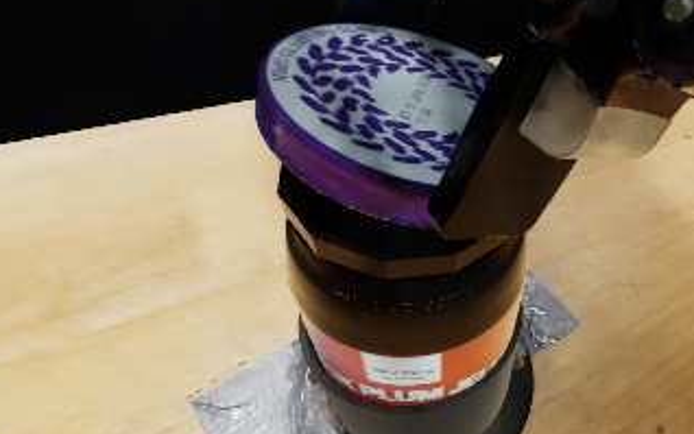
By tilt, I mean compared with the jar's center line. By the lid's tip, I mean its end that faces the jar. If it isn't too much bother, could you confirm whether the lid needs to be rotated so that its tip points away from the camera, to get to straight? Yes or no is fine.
Yes
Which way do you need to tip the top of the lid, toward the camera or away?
toward
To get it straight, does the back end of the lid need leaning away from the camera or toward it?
Toward the camera
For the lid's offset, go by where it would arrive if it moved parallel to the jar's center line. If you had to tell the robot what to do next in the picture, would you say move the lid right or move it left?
I'd say move it left.
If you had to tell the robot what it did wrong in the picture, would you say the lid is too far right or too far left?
I'd say it's too far right.
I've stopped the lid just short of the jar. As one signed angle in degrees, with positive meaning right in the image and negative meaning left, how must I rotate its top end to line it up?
-13°
